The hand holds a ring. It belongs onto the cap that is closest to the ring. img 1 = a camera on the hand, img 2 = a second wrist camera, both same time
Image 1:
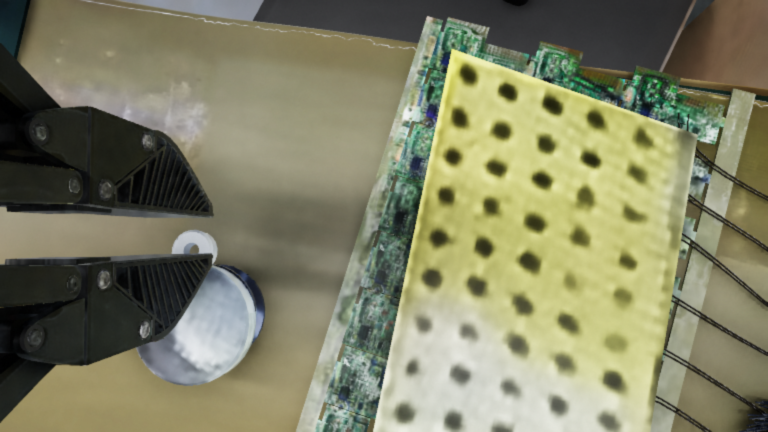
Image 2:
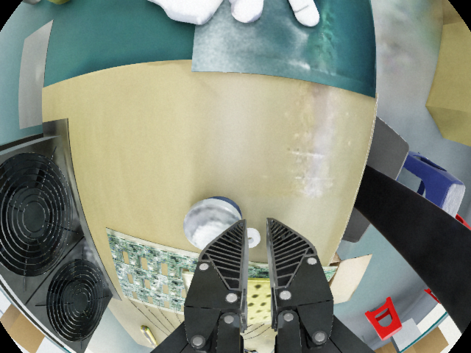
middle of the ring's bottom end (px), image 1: [197, 251]
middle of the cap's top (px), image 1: [188, 324]
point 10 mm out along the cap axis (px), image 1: [176, 326]
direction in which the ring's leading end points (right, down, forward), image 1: [0.08, 0.17, 0.98]
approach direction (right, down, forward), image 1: [0.07, 0.11, 0.99]
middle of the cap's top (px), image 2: [212, 231]
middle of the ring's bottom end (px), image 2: [248, 236]
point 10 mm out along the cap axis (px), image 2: [210, 239]
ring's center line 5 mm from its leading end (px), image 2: [249, 240]
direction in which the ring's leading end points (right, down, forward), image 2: [-0.06, -0.33, 0.94]
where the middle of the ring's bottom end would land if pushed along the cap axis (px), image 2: [248, 232]
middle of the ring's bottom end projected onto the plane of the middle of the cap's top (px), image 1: [202, 252]

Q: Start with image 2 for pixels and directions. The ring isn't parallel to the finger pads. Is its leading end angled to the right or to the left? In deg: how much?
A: Can't tell exactly from this view: somewhere between 26.0° left and 9.0° right. A closer look or another angle would help.

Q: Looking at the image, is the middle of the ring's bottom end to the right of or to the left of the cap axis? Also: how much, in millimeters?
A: right, 28 mm

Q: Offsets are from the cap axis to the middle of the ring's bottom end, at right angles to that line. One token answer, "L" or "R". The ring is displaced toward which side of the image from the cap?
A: R
